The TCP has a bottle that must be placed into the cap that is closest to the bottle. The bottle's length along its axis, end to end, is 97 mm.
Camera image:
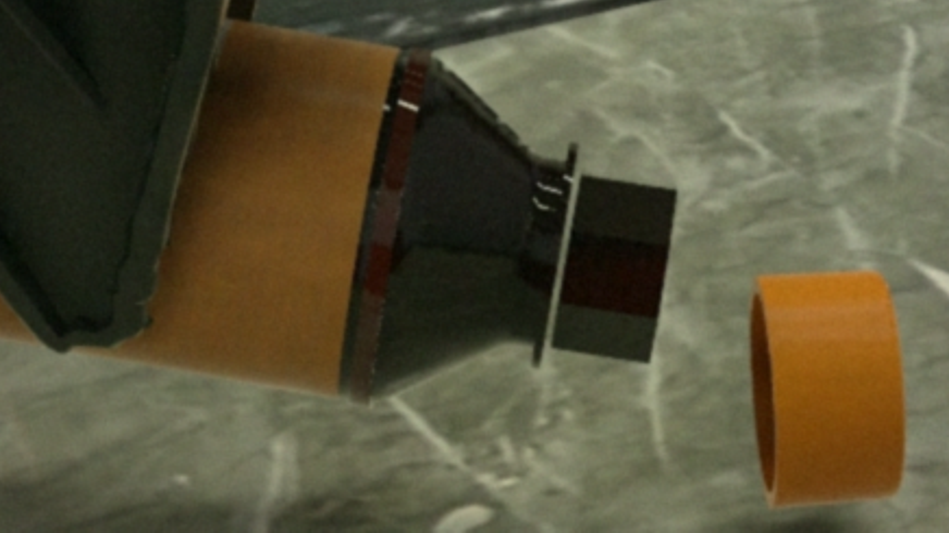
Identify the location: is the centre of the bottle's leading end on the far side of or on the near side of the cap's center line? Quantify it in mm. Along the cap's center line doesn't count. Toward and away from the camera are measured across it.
Can't tell exactly from this view: probably between 6 mm to the near side and 5 mm to the far side. A closer look or another angle would help.

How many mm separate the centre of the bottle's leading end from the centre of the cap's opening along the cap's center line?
11 mm

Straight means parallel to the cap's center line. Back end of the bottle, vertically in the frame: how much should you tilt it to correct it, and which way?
14°, down

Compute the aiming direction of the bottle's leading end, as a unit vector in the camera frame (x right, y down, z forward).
[0.98, 0.17, -0.02]

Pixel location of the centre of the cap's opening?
(763, 392)

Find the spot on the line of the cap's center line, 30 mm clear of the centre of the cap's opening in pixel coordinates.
(515, 407)

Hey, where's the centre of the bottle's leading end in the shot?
(664, 273)

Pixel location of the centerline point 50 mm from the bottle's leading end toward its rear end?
(260, 202)

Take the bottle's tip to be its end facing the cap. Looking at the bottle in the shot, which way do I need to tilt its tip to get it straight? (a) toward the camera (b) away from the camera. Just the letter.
b

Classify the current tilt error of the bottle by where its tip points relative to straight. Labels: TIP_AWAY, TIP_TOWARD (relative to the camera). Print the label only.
TIP_TOWARD

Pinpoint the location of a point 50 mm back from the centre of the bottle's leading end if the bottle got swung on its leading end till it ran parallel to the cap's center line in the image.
(253, 299)

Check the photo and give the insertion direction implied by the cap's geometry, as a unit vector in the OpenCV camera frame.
[1.00, -0.06, 0.02]

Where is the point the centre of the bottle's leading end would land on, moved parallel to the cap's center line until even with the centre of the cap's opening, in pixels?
(753, 268)
